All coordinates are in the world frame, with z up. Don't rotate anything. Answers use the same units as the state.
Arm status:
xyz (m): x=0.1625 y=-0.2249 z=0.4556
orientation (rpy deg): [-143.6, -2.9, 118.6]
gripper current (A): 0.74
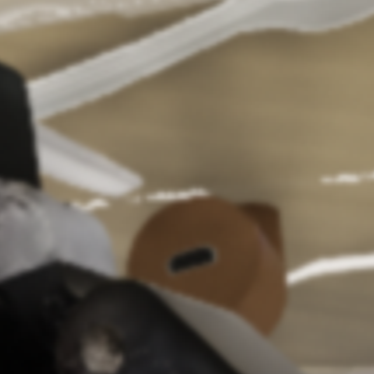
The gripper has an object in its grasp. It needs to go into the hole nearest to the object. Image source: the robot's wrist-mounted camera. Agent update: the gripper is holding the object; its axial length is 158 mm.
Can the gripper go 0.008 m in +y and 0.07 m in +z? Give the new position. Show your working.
Now at x=0.1625 y=-0.2249 z=0.4556
Move by x=0.0000 y=0.0080 z=0.0700
x: 0.1625 + 0.0000 = 0.1625
y: -0.2249 + 0.0080 = -0.2169
z: 0.4556 + 0.0700 = 0.5256
Answer: x=0.1625 y=-0.2169 z=0.5256
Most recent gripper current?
0.74 A
